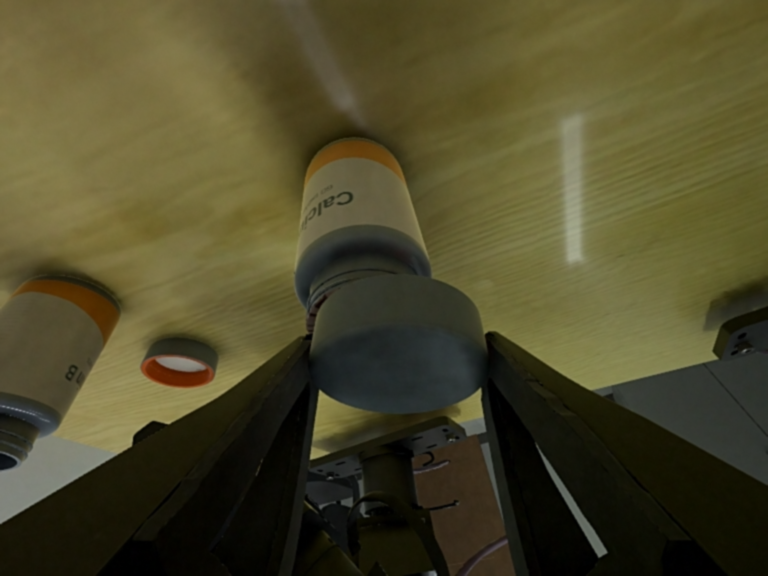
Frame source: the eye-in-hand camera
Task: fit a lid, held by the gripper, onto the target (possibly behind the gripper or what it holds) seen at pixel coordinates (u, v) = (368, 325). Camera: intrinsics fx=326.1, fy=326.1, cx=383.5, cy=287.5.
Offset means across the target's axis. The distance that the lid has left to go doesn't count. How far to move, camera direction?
3.3 mm away from the camera.
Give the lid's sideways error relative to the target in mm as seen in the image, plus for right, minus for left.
+9.0 mm
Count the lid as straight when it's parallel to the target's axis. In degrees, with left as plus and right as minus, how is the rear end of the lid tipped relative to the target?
+7°
